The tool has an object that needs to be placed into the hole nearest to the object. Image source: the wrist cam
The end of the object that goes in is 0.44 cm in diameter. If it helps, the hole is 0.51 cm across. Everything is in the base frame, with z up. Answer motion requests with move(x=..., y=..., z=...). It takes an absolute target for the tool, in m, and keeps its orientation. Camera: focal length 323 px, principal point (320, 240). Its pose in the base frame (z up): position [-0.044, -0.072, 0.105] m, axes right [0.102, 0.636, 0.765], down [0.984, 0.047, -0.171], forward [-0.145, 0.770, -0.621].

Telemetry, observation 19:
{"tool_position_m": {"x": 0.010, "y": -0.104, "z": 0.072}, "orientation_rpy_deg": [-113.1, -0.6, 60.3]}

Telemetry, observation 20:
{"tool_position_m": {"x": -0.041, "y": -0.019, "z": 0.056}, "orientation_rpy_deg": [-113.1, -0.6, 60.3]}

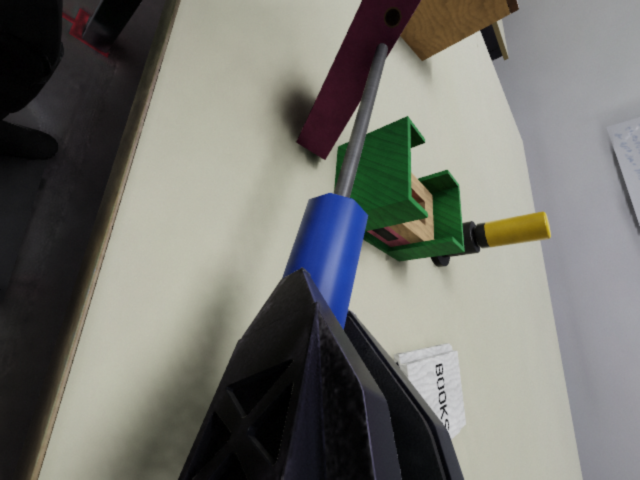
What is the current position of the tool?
{"x": -0.041, "y": -0.019, "z": 0.056}
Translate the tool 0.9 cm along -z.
move(x=-0.041, y=-0.019, z=0.047)
